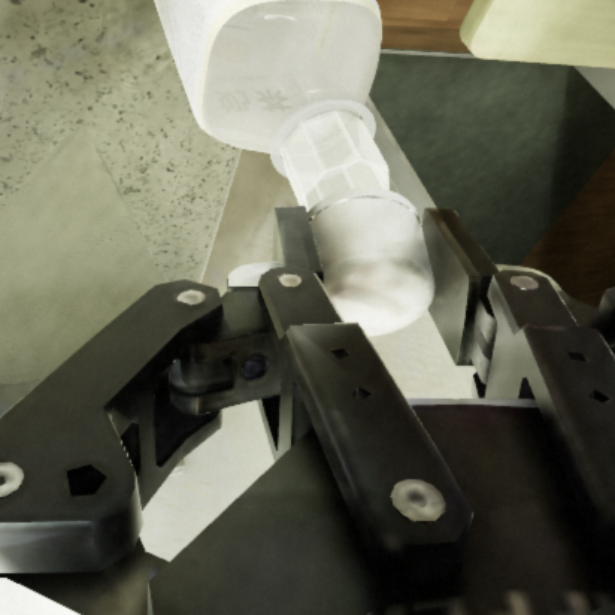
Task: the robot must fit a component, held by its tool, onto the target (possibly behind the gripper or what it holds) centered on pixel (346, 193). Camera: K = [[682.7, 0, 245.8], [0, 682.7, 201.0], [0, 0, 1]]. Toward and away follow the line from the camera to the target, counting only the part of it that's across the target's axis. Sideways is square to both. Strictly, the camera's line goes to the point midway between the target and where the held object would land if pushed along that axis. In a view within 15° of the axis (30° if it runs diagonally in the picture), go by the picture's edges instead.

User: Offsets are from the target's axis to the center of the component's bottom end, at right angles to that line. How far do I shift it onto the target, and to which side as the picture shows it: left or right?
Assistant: 1.3 mm to the right
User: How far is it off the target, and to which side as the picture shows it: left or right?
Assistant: 1.3 mm to the left
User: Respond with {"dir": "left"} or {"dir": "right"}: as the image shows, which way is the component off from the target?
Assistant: {"dir": "left"}
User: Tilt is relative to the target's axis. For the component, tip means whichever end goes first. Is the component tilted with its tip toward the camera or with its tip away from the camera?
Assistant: It's tilted 9° with its tip away from the camera.
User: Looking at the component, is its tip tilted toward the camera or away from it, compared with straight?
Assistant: away
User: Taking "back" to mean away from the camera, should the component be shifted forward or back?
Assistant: back
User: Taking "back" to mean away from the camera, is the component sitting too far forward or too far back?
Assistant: too far forward
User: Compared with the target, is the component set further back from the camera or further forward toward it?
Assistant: Further forward
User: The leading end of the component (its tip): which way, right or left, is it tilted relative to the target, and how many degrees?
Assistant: Right, 13°
